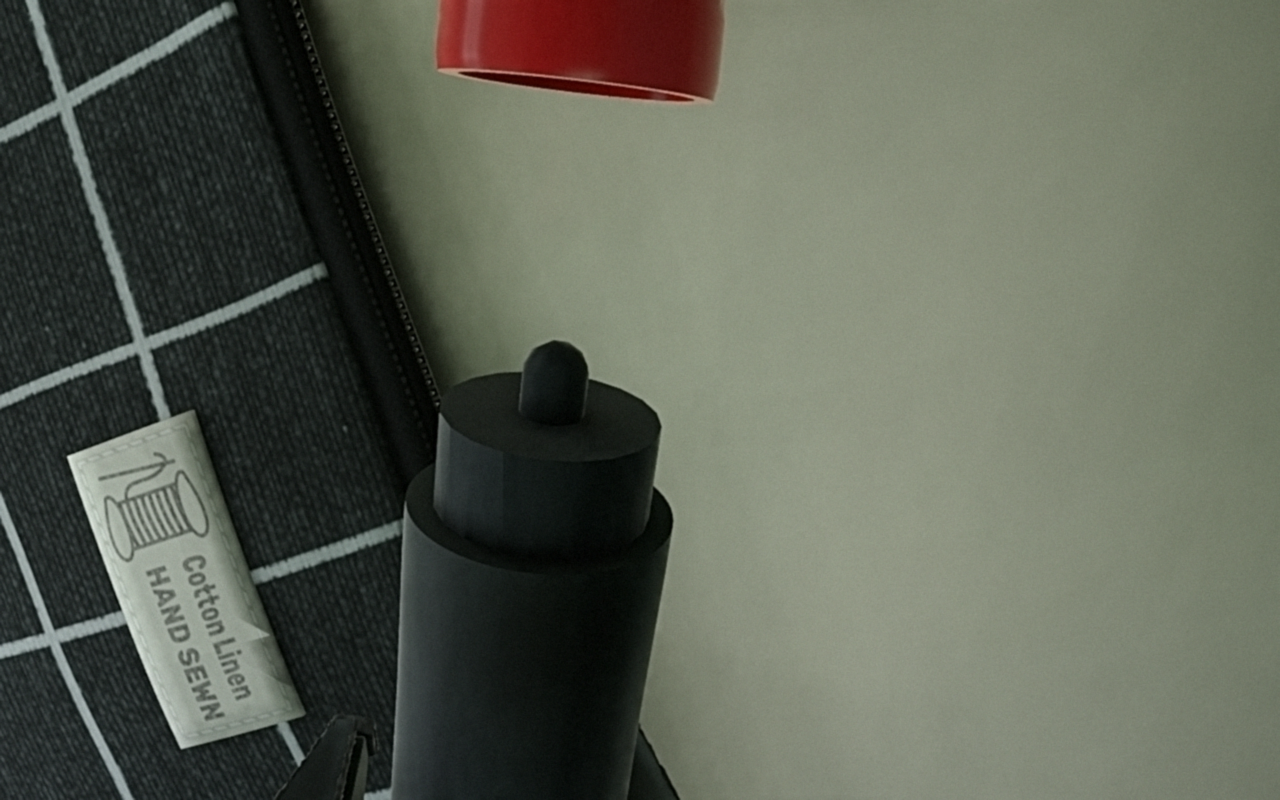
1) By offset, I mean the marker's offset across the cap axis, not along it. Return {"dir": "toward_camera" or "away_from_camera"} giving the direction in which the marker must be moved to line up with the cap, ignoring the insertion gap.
{"dir": "away_from_camera"}
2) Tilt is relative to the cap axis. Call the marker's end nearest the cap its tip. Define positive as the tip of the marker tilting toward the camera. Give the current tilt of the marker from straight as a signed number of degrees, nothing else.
10
